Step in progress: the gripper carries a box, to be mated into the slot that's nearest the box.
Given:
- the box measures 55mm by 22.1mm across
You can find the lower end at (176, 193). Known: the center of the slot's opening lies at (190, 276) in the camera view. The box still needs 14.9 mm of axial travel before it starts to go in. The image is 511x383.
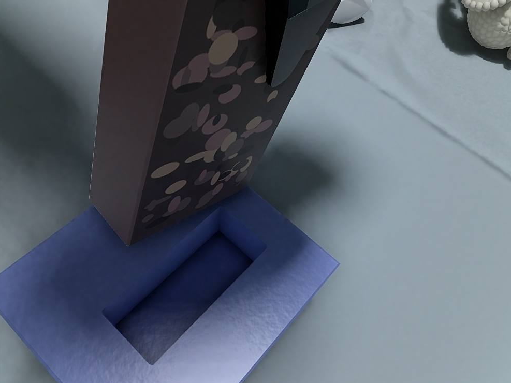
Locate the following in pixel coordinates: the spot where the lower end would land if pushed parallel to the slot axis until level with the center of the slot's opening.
(178, 211)
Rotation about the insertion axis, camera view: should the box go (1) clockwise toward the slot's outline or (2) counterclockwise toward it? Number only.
2
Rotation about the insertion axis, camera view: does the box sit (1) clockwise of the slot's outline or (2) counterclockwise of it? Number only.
1
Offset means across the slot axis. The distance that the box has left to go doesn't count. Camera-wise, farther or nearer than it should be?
Farther
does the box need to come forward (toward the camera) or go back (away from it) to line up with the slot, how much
forward, 27.1 mm
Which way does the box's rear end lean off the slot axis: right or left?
Right
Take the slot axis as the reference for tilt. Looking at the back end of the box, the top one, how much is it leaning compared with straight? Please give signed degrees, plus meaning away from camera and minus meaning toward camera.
+11°
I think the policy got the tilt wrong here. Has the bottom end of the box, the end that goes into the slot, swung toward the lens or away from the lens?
toward
